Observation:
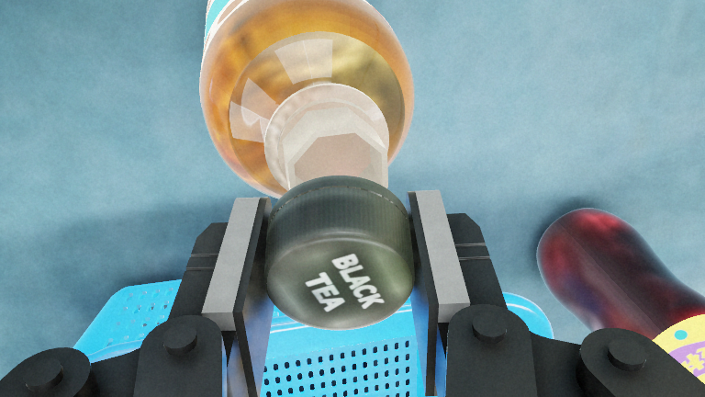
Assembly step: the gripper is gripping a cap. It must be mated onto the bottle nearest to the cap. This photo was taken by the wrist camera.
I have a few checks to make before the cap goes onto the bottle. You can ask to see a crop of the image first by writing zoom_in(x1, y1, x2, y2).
zoom_in(170, 50, 430, 310)
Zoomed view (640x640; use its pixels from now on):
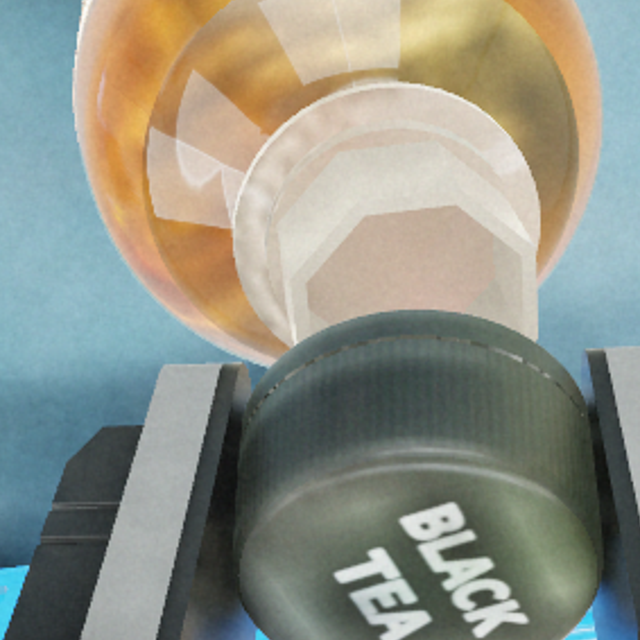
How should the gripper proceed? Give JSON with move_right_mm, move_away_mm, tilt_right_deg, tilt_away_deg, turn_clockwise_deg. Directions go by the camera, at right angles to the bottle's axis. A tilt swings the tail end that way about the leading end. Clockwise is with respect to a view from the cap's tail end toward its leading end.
{"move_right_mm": 4.1, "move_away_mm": -4.1, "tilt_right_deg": 13, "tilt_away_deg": -10, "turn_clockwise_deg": 0}
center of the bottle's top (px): (417, 309)
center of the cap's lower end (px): (416, 441)
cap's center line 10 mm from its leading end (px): (417, 527)
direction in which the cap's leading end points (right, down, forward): [-0.03, -0.67, 0.75]
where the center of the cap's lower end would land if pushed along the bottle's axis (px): (389, 360)
